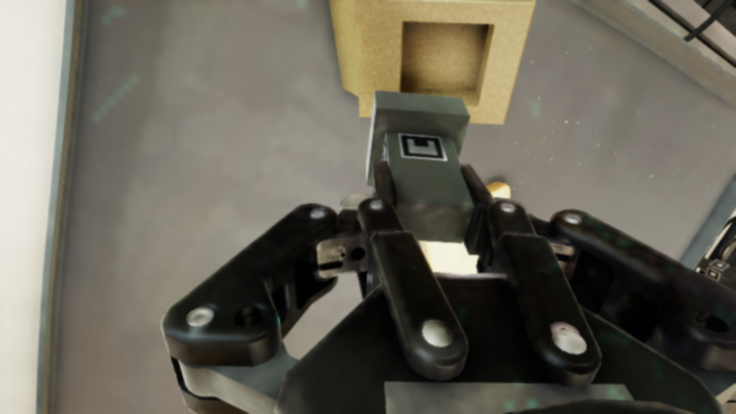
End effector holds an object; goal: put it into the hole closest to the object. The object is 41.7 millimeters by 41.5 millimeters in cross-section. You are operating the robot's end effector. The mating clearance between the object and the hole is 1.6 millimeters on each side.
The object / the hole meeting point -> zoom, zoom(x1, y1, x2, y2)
zoom(240, 0, 620, 380)
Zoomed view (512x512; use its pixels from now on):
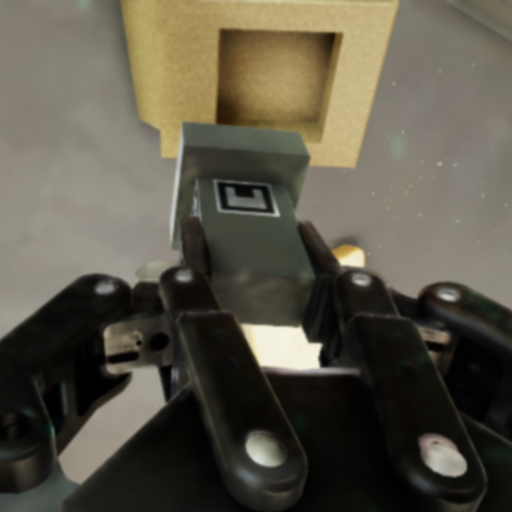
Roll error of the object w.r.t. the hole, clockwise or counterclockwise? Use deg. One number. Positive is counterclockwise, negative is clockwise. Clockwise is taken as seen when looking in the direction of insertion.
-6
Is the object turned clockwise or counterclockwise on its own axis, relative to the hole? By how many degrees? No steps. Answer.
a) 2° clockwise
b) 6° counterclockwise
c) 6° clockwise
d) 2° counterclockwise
c
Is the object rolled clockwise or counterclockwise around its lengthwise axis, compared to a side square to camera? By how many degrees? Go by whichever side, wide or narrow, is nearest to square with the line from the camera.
clockwise, 20°
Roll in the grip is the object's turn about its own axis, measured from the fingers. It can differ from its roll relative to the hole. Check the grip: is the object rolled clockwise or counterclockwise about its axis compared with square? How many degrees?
clockwise, 3°
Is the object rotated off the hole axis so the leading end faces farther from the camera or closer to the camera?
farther
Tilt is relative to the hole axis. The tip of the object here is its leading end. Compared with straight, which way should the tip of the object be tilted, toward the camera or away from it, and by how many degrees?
Toward the camera, 5°
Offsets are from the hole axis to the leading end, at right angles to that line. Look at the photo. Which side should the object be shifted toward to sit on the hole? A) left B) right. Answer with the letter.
B
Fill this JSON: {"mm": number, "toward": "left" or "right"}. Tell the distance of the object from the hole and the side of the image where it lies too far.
{"mm": 14.7, "toward": "left"}
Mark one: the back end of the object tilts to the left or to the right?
right
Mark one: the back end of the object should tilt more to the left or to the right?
left
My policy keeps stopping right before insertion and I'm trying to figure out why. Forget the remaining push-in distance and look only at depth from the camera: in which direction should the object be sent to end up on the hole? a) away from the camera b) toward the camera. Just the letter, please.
b
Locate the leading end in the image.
(231, 179)
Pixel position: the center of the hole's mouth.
(273, 89)
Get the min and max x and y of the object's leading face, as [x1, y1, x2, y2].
[170, 120, 300, 229]
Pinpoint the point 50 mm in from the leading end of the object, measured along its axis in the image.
(248, 262)
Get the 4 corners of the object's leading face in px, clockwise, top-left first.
(181, 120), (300, 131), (274, 229), (170, 221)
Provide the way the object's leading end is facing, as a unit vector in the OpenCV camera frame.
[-0.02, -0.64, 0.77]
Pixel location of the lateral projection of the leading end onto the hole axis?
(274, 136)
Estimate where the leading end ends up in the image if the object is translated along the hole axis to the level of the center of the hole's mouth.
(235, 130)
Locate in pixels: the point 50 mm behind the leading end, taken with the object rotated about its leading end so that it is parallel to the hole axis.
(224, 273)
